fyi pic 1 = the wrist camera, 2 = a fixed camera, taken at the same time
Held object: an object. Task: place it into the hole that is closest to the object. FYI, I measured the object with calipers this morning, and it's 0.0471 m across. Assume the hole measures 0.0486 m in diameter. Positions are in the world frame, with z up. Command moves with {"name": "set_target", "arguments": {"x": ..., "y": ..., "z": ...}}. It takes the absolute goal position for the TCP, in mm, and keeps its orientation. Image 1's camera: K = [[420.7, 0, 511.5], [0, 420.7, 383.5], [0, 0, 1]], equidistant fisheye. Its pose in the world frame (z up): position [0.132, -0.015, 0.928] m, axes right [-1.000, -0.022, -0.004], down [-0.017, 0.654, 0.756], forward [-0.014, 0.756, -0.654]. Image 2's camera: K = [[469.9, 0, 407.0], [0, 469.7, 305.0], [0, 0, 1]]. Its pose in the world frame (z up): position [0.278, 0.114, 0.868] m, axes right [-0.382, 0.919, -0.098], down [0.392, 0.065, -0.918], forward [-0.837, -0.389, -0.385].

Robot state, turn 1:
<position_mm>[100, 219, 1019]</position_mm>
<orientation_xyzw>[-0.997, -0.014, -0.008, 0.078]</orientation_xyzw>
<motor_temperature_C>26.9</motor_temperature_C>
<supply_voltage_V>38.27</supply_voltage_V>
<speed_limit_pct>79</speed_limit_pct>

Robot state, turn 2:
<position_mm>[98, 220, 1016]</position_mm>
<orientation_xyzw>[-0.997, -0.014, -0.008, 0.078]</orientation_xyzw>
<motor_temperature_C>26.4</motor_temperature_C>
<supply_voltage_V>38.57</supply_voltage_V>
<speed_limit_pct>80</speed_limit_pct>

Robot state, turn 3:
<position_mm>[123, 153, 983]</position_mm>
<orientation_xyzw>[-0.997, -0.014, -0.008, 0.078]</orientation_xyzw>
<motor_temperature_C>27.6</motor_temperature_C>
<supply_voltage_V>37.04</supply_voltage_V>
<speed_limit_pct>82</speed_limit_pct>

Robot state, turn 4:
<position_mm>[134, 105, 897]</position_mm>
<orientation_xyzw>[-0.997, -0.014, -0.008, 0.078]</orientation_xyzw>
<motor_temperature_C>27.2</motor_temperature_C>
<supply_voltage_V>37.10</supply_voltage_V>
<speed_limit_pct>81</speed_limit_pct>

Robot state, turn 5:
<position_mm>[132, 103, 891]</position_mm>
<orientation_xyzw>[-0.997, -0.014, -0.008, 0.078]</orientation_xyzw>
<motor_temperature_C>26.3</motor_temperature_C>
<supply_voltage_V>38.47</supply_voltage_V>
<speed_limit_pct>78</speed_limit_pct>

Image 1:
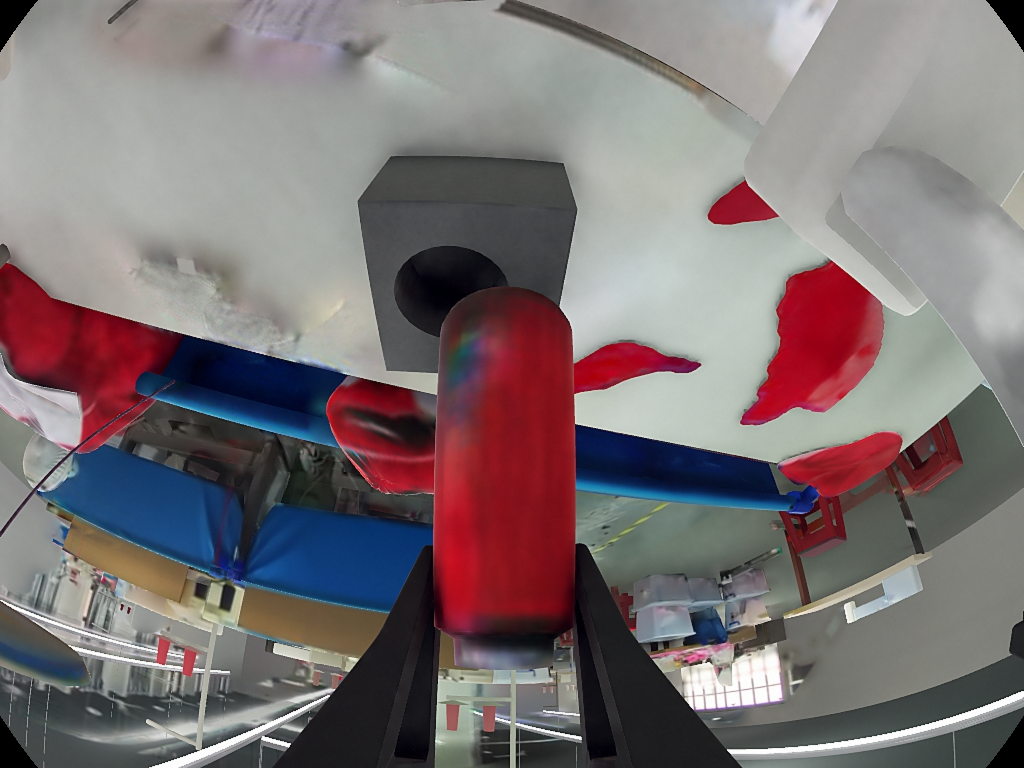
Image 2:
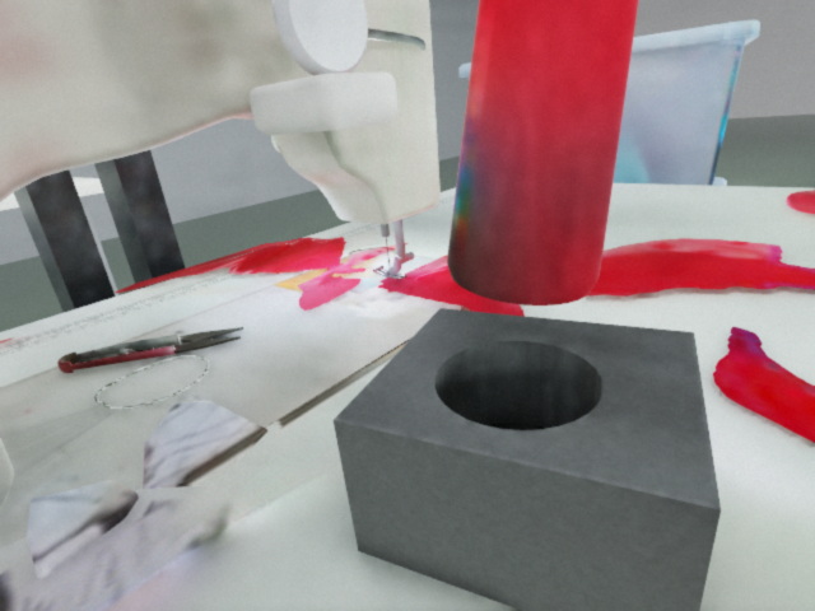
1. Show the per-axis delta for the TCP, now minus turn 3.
[9, -50, -92]

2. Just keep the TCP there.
{"name": "set_target", "arguments": {"x": 132, "y": 103, "z": 891}}
